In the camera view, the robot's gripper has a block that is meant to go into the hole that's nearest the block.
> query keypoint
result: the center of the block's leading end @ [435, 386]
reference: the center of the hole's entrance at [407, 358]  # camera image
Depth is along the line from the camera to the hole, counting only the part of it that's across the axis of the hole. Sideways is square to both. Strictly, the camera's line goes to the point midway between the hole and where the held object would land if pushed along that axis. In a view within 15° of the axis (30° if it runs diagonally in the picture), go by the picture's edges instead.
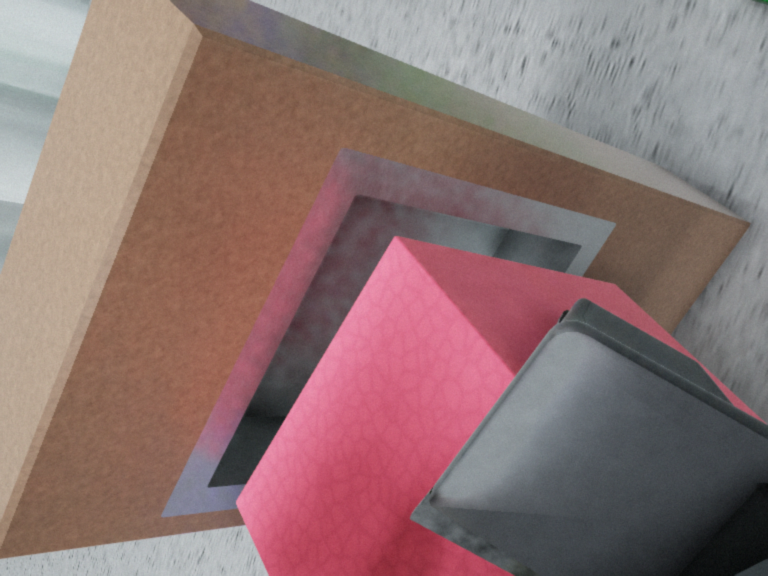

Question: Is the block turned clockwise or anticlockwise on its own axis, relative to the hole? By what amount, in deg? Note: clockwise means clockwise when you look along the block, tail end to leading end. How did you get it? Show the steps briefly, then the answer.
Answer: Across its leading end, its midline runs from [361, 493] to [520, 262]
Matched to the hole, that would run from [362, 493] to [520, 261]
So it's rolled about 0°
Final answer: 0°

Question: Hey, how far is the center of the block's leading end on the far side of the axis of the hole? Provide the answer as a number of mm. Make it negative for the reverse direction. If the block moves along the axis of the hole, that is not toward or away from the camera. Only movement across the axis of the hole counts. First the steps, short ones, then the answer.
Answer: Leading end at [435, 386], hole at [407, 358]
Gap along the axis ≈ 9.2 mm
Pushed straight in, it lands at [408, 356]
Its miss has a component of 1.2 px nearer to the camera
Scale that way ≈ 2.88 px/mm
Offset = 1.2 / 2.88 = 0.4 mm
Final answer: -0.4

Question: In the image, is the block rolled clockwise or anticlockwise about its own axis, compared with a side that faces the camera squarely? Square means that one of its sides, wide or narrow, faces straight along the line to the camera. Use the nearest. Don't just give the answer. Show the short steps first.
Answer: Across its leading end, its midline runs from [361, 493] to [520, 262]
Square to the camera, that would run from [309, 481] to [559, 293]
So it's rolled about 32° anticlockwise
Final answer: anticlockwise

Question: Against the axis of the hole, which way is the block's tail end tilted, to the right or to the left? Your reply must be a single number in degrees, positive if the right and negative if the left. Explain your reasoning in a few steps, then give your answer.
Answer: Leading end at [435, 386]
10 mm back along its center line: [463, 424]
If it were straight, that would be at [466, 422]
The difference has a component of 3.8 px to the left
At about 5.57 px/mm, that's 3.8 / 5.57 = 0.7 mm
Its tail end leans asin(0.7 / 10) = 4° that way, so its leading end points to the right
Final answer: -4
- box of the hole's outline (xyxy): [206, 193, 582, 487]
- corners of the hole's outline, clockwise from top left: [356, 193], [582, 245], [440, 465], [206, 487]
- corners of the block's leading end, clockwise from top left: [394, 233], [615, 283], [461, 486], [234, 502]
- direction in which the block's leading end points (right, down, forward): [-0.47, -0.61, 0.64]
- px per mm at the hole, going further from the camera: 2.9
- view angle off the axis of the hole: 56°
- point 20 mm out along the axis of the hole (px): [468, 428]
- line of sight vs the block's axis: 58°
